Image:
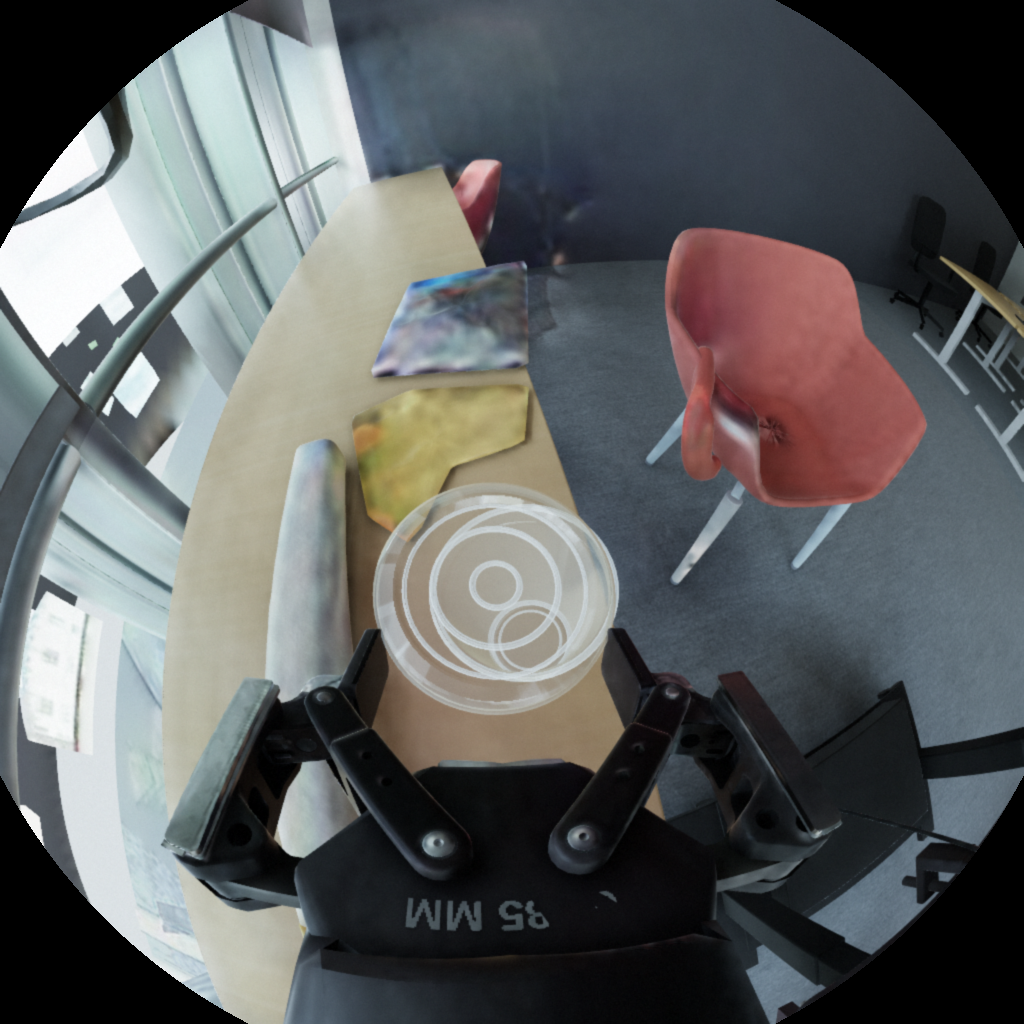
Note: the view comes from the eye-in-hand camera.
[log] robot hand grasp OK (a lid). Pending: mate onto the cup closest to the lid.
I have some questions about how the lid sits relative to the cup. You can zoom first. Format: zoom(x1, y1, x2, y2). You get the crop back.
zoom(240, 460, 630, 850)
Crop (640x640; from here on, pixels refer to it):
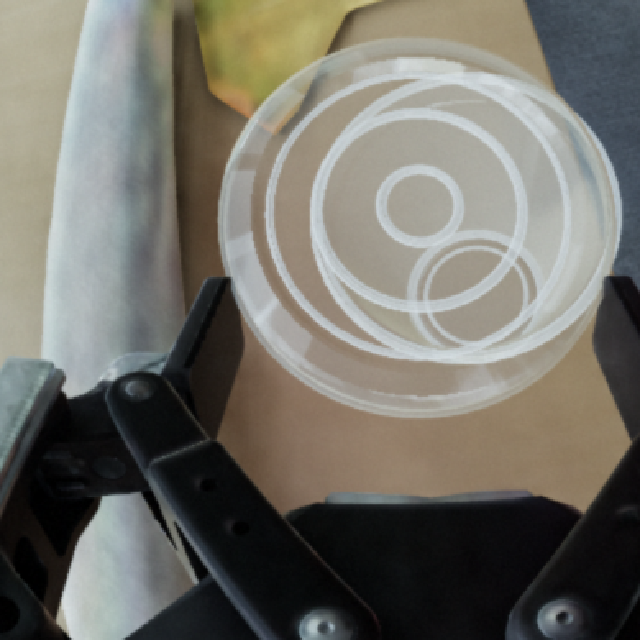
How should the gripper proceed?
Swing the lid's tail end 9° left and 3° to the far side, pivoting on its lower end. Shift the lid 12.2 mm right and 11.8 mm to the far side. Then guide it straight on.
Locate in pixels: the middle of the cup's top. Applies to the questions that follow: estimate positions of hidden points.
[463, 205]
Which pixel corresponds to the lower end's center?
[418, 216]
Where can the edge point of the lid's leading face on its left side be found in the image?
[221, 248]
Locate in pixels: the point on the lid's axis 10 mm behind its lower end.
[420, 202]
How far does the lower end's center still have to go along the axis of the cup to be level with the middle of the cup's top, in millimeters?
30.6 mm
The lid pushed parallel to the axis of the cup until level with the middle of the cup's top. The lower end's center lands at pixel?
[431, 252]
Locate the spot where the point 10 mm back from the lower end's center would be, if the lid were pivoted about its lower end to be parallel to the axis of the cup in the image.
[413, 201]
